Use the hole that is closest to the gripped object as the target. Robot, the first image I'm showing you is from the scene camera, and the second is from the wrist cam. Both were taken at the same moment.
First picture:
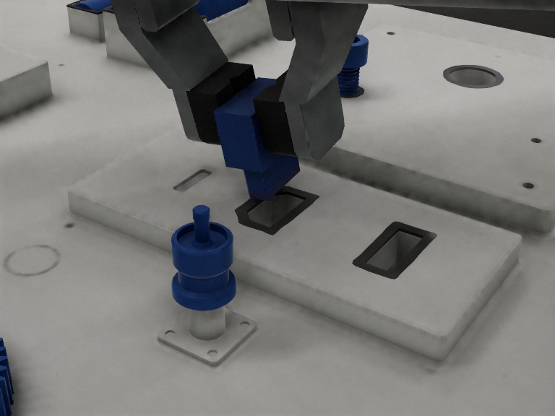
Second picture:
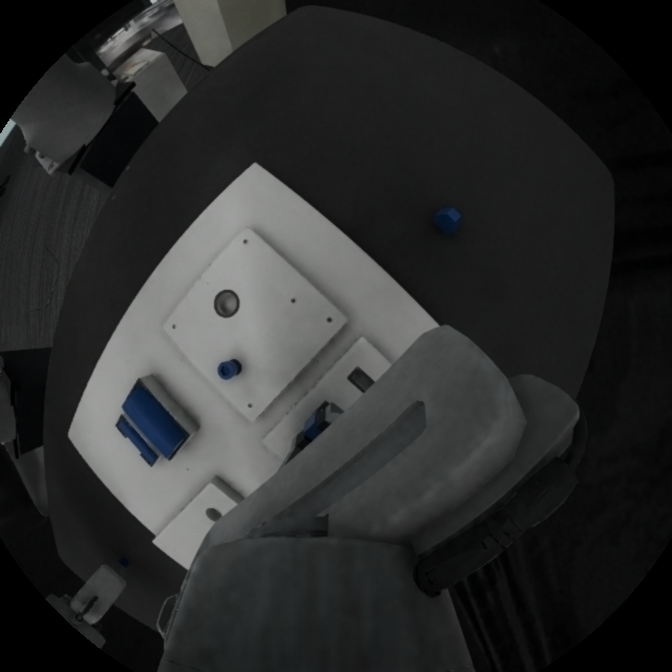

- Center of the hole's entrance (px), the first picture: (273, 207)
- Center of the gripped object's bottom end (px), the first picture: (272, 183)
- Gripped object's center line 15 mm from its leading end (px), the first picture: (262, 135)
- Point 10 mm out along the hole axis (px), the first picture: (274, 175)
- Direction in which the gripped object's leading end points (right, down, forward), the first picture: [0.17, 0.84, 0.51]
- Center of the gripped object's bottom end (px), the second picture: (322, 418)
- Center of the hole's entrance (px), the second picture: (330, 417)
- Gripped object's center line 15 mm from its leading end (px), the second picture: (321, 428)
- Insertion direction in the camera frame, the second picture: [-0.03, -0.03, 1.00]
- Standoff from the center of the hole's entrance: 4 mm
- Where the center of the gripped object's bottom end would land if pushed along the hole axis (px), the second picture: (322, 416)
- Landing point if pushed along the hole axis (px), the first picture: (272, 195)

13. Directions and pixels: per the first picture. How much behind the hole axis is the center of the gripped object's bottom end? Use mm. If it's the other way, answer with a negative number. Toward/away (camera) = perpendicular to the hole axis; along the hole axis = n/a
6

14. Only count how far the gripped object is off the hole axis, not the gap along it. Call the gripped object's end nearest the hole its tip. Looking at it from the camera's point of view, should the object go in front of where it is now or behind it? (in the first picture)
front

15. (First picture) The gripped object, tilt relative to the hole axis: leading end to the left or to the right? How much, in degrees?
Right, 10.6°

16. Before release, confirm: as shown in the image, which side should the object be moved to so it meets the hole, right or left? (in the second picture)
Right

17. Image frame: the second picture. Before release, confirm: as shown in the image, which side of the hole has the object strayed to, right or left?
Left

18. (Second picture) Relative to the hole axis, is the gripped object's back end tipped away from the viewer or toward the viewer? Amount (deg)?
Away, 10.4°

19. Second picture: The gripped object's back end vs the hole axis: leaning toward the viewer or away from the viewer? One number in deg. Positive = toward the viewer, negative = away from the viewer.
-10.4
